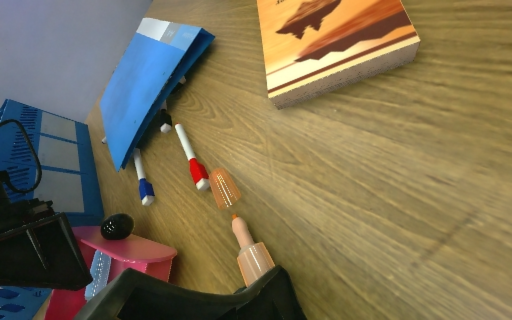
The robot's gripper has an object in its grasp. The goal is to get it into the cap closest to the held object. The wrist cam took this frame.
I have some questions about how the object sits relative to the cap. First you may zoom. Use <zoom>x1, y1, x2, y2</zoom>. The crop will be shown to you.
<zoom>190, 160, 290, 260</zoom>
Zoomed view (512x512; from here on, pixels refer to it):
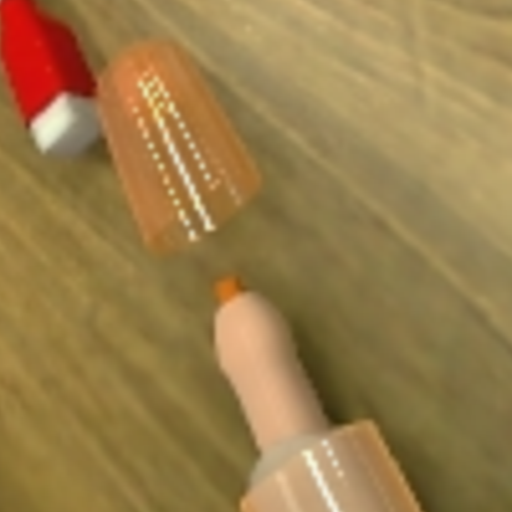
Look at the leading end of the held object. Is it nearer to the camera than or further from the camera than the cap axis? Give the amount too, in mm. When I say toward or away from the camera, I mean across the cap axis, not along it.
Hard to tell from this view: probably between 0 mm and 11 mm further. I'd look again from closer, or from another side.
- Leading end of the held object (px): (224, 277)
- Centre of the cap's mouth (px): (205, 215)
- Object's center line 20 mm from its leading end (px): (271, 382)
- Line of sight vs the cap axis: 67°
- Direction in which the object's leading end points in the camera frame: [-0.45, -0.71, 0.54]
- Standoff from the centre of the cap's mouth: 11 mm
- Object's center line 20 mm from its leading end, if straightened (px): (274, 381)
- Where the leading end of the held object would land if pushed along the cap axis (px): (199, 224)
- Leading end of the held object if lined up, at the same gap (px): (230, 268)
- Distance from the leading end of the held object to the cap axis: 3 mm
